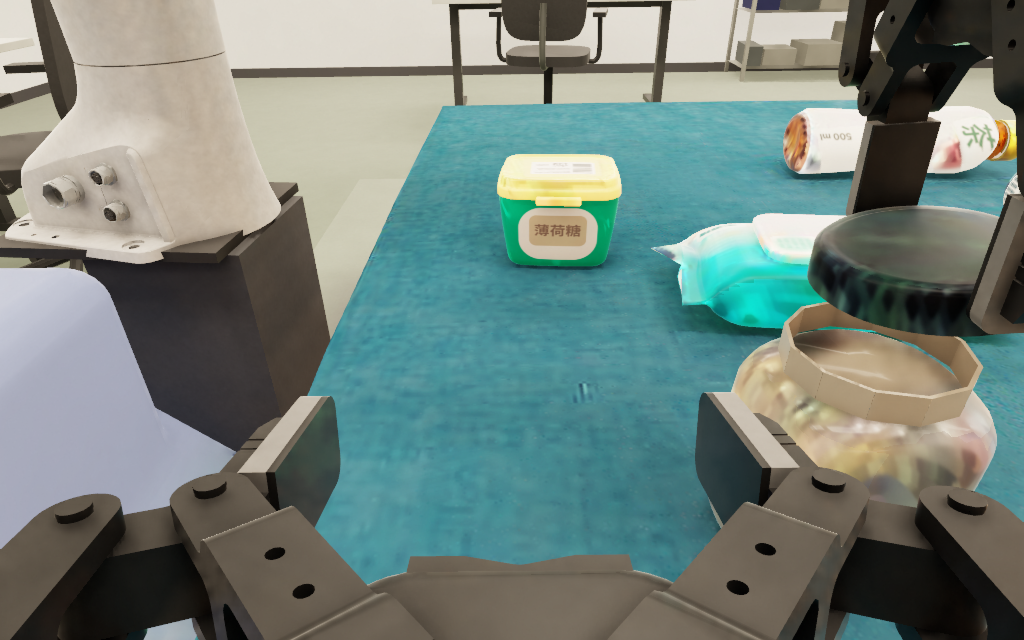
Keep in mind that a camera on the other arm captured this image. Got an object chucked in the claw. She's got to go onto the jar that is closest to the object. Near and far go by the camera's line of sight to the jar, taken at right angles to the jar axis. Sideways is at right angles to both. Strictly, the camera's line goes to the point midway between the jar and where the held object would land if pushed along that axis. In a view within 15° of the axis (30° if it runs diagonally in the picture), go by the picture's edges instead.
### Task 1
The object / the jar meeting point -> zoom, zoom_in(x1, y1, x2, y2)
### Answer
zoom_in(634, 80, 1024, 470)
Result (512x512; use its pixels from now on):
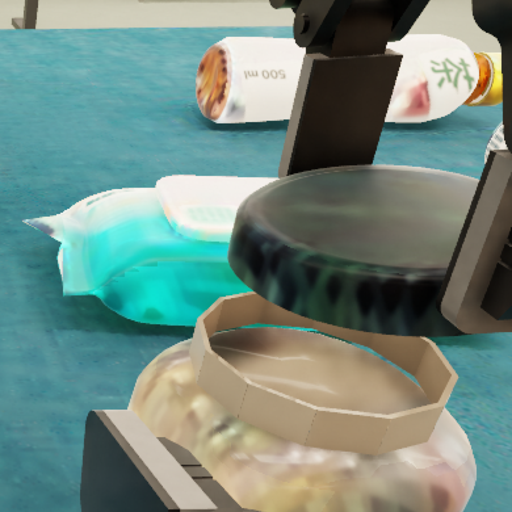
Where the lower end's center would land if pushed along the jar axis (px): (345, 344)
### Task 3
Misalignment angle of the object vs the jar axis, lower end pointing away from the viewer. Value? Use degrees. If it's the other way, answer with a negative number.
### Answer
3
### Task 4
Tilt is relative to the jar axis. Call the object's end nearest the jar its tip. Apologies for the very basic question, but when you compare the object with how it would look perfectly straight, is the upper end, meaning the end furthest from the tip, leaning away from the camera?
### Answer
No
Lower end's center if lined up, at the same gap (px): (348, 266)
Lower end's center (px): (374, 265)
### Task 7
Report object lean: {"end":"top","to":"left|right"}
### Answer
{"end":"top","to":"left"}
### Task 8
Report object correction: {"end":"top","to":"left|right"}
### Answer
{"end":"top","to":"right"}
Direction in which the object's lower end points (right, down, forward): [0.10, 0.85, 0.52]
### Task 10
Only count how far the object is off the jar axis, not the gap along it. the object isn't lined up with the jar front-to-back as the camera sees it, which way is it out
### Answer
back, away from the camera
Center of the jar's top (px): (320, 346)
